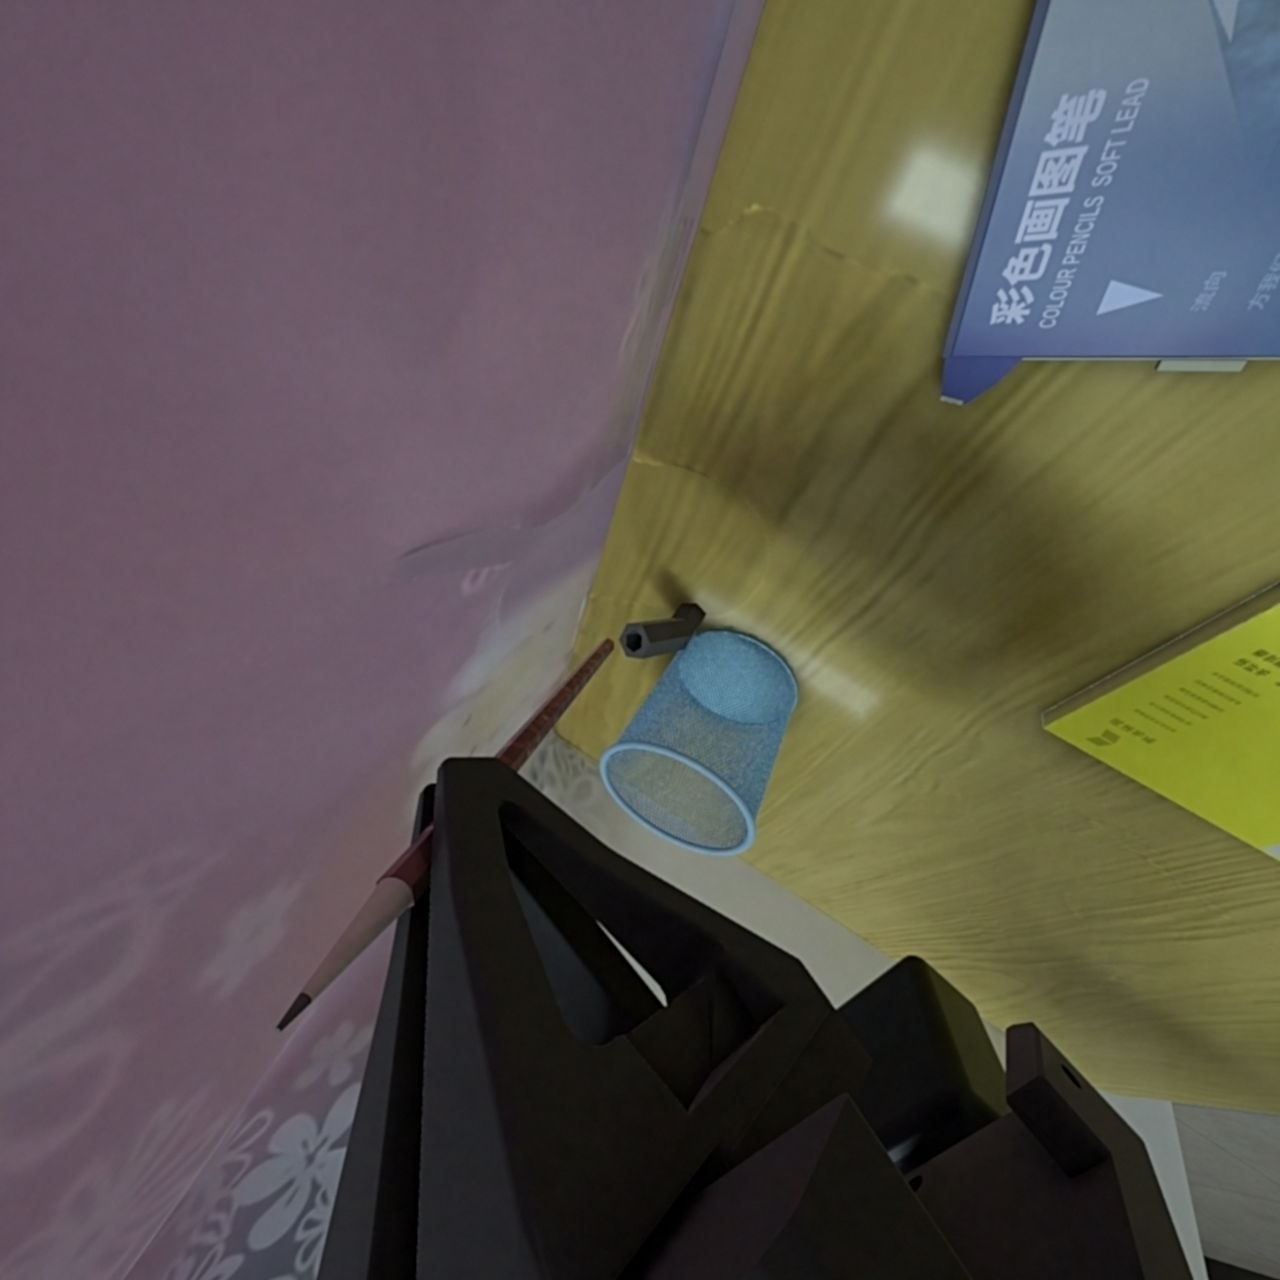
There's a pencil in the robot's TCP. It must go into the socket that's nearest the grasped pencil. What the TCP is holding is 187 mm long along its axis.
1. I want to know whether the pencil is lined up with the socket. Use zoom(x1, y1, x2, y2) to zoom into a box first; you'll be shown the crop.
zoom(560, 570, 690, 700)
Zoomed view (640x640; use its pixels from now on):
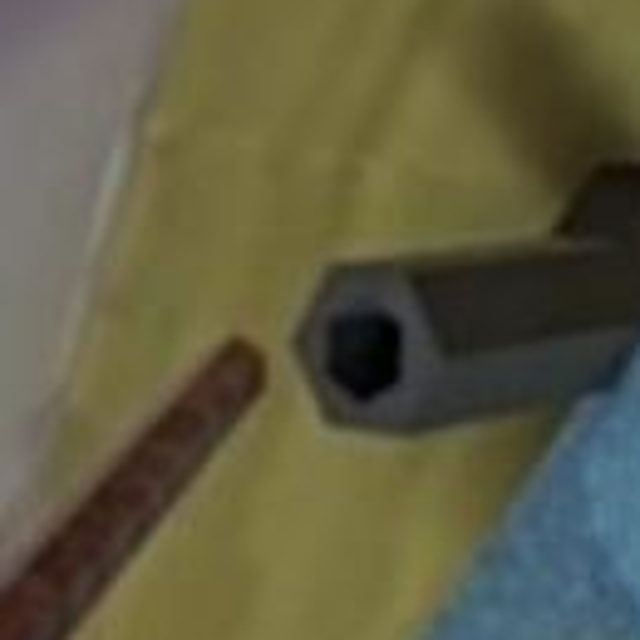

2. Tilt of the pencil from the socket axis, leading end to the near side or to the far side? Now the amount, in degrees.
26° to the far side

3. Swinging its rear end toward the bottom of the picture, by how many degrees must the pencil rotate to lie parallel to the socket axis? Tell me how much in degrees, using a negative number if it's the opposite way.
-12

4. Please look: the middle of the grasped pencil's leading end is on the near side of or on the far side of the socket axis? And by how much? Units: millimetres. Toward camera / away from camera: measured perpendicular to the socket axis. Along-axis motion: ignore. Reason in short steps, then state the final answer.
Leading end at (236, 368), socket at (364, 351)
Gap along the axis ≈ 23.9 mm
Pushed straight in, it lands at (379, 344)
Its miss has a component of 16.8 px to the near side
Scale that way ≈ 7.39 px/mm
Offset = 16.8 / 7.39 = 2.3 mm
Answer: 2.3 mm to the near side
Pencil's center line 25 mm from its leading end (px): (177, 437)
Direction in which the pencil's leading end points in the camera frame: [0.15, -0.24, 0.96]
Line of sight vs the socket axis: 38°
